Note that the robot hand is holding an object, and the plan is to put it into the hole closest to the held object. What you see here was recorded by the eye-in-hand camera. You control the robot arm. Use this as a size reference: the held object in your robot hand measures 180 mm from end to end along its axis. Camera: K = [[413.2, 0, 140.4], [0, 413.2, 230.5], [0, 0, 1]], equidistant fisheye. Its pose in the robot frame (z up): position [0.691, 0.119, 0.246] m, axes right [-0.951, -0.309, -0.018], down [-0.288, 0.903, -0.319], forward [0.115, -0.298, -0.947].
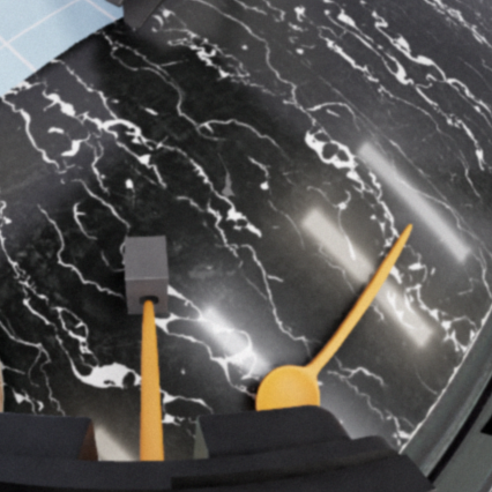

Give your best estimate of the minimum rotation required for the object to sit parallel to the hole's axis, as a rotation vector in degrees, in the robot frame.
[3, 1, 1]
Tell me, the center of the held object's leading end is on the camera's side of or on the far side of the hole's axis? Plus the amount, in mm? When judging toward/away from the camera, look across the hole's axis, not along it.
Camera's side, 1.5 mm
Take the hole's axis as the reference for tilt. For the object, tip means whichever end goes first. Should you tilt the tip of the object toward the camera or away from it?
away
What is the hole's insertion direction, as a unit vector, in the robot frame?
[0.31, -0.87, -0.39]
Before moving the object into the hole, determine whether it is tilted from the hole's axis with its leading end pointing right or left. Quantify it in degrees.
Right, 0.7°
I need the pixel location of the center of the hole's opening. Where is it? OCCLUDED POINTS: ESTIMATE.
(148, 300)
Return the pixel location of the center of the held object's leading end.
(148, 300)
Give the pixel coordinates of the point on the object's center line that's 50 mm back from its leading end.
(150, 402)
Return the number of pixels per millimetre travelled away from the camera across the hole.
1.1
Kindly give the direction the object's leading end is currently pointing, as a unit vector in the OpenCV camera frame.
[-0.01, -0.79, 0.62]
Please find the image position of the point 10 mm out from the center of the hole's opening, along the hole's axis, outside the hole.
(149, 318)
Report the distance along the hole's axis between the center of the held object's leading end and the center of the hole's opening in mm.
0.9 mm
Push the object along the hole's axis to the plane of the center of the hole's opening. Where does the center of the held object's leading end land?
(148, 298)
